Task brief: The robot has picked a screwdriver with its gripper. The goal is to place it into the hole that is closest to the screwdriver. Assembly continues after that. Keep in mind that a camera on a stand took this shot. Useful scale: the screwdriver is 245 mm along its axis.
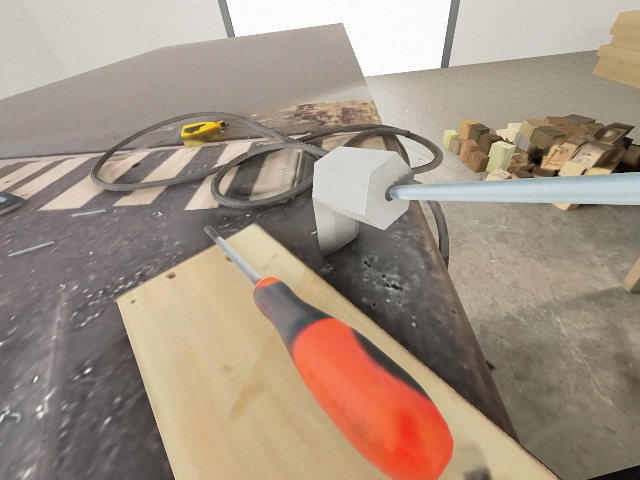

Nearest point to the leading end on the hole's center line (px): (395, 194)
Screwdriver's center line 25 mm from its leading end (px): (433, 191)
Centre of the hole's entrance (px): (390, 193)
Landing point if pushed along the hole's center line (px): (388, 191)
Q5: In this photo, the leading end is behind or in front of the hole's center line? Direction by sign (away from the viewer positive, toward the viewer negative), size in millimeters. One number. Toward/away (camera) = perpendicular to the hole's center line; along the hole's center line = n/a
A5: -2.0
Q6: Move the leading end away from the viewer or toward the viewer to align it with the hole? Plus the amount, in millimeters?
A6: 2.0 mm away
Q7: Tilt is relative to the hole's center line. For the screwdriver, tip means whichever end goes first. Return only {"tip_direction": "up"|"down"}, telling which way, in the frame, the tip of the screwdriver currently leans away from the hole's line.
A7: {"tip_direction": "down"}
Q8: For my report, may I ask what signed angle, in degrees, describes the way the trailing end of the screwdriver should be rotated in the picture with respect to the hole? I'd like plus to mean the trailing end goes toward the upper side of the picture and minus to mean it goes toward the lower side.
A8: -10.1°
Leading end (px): (393, 192)
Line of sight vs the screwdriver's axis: 40.1°
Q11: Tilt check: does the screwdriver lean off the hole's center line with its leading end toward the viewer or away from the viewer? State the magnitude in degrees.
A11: 13.5° away
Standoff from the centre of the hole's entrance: 3.3 mm
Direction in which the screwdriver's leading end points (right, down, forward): [-0.42, -0.13, 0.90]
